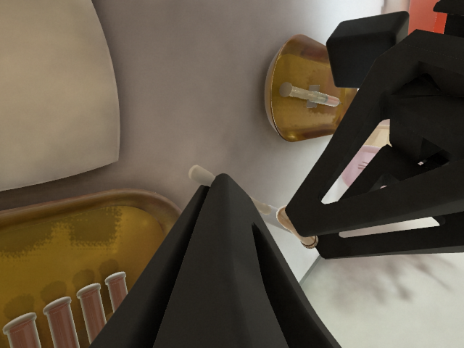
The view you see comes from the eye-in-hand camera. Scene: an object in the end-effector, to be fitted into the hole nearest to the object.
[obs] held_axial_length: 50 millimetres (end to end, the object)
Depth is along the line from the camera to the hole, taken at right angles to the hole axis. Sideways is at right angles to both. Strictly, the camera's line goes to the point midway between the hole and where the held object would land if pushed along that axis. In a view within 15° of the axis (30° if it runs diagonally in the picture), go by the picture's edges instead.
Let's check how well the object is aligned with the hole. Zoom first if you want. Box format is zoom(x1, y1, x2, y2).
zoom(230, 160, 330, 260)
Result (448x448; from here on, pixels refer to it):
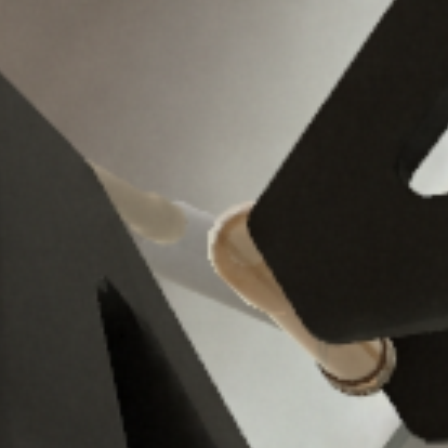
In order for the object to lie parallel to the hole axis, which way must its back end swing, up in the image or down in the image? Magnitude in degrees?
5° up
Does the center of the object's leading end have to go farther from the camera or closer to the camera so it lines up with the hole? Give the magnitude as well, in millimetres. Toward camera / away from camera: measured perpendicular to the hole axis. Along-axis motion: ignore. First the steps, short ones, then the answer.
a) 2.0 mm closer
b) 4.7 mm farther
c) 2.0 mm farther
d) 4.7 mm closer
Leading end at (167, 223), hole at (250, 243)
Gap along the axis ≈ 10.0 mm
Pushed straight in, it lands at (210, 261)
Its miss has a component of 17.9 px farther from the camera
Scale that way ≈ 8.78 px/mm
Offset = 17.9 / 8.78 = 2.0 mm
=> a
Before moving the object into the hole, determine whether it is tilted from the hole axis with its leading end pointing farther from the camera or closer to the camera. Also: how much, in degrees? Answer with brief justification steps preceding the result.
Leading end at (167, 223)
10 mm back along its center line: (128, 203)
If it were straight, that would be at (117, 180)
The difference has a component of 21.2 px closer to the camera
At about 9.12 px/mm, that's 21.2 / 9.12 = 2.3 mm
Its back end leans asin(2.3 / 10) = 13° that way, so its leading end points farther from the camera
=> 13° farther
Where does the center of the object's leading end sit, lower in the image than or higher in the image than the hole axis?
Lower
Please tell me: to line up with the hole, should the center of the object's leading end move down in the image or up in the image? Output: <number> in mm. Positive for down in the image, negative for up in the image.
-4.1
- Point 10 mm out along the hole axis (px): (209, 204)
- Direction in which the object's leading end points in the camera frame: [0.48, 0.32, 0.82]
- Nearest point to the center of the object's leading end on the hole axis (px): (209, 204)
